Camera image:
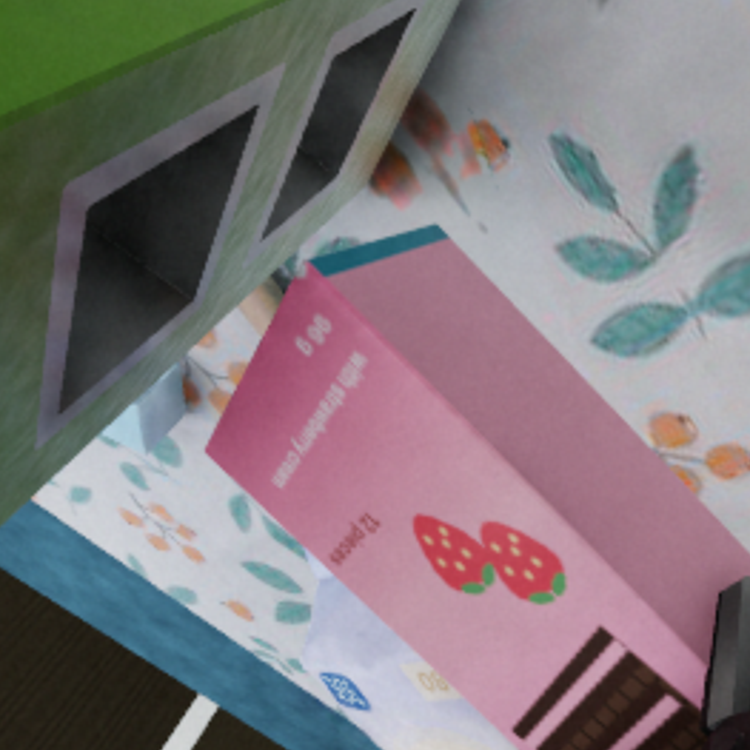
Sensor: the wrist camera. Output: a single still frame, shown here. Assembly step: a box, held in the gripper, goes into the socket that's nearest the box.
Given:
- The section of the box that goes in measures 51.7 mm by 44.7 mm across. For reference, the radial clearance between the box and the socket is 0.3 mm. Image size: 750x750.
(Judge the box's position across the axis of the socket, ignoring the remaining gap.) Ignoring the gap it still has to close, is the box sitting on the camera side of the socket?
No

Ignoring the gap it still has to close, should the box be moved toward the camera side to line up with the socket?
Yes

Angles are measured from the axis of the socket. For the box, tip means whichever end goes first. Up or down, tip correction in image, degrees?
Down 9°

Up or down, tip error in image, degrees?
Up 9°

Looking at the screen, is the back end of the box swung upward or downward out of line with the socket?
downward

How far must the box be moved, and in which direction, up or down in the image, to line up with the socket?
8.1 mm down

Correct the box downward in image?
Yes

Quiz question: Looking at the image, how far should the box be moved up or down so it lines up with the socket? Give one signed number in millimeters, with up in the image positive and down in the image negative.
-8.1 mm

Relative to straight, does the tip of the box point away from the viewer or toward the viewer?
away

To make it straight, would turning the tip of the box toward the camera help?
Yes

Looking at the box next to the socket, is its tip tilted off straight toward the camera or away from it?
Its tip is tilted off away from the camera.
